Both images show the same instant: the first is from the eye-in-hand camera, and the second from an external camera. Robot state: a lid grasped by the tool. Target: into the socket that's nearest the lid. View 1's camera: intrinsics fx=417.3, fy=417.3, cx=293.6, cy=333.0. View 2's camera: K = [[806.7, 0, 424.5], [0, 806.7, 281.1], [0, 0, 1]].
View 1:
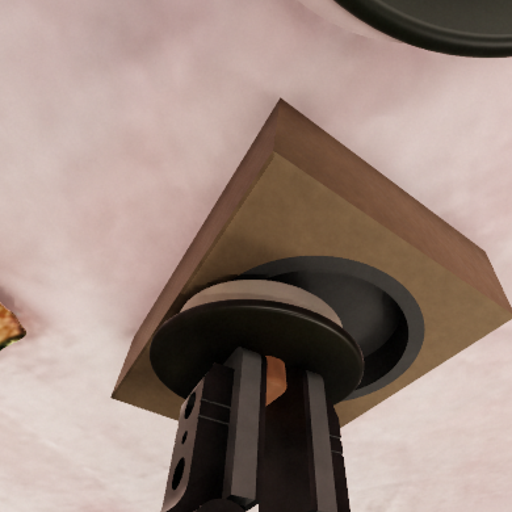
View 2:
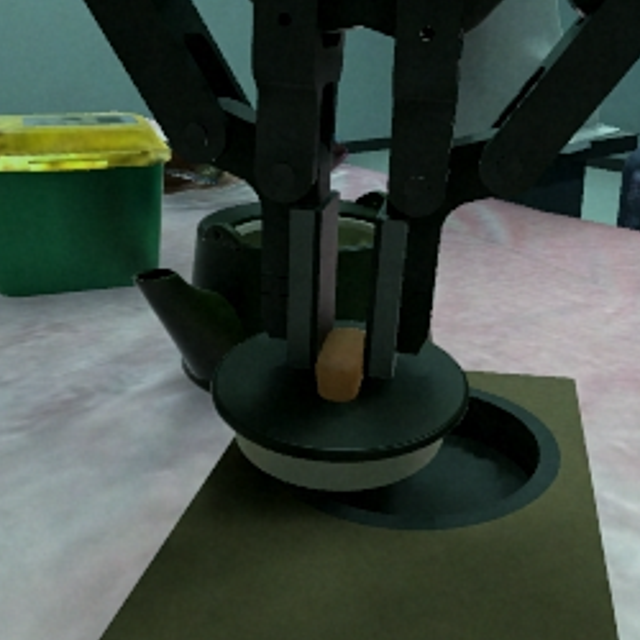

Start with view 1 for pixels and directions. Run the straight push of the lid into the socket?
No. Swing the lid's rear end 6 degrees toward the viewer, pivoting on its leading end. Move the lid 16 mm to the right and 7 mm away from the viewer. Then guide it straight in.
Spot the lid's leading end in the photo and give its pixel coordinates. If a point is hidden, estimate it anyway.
(261, 335)
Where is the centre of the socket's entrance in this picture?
(312, 344)
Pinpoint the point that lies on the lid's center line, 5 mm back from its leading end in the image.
(259, 349)
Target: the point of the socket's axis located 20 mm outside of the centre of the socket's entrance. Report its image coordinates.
(312, 396)
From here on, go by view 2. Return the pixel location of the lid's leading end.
(340, 426)
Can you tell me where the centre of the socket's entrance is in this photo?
(414, 442)
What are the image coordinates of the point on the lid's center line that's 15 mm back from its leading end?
(343, 371)
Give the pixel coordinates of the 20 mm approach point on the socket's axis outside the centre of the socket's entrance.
(416, 366)
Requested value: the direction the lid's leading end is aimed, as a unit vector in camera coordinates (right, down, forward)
[-0.08, 0.91, 0.40]
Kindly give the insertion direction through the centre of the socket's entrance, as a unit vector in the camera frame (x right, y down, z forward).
[-0.03, 0.95, 0.31]
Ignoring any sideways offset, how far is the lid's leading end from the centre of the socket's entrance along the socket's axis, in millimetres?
4 mm
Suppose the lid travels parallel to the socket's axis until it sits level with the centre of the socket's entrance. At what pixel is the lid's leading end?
(340, 441)
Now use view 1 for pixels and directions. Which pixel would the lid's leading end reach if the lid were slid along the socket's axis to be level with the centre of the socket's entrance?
(262, 325)
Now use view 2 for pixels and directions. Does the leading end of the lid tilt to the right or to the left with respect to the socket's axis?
Left
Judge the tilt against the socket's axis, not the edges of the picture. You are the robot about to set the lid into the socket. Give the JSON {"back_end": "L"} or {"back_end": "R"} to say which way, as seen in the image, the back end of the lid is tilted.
{"back_end": "R"}
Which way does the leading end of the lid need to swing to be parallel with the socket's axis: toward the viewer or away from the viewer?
Toward
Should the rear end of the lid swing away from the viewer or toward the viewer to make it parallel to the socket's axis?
Away
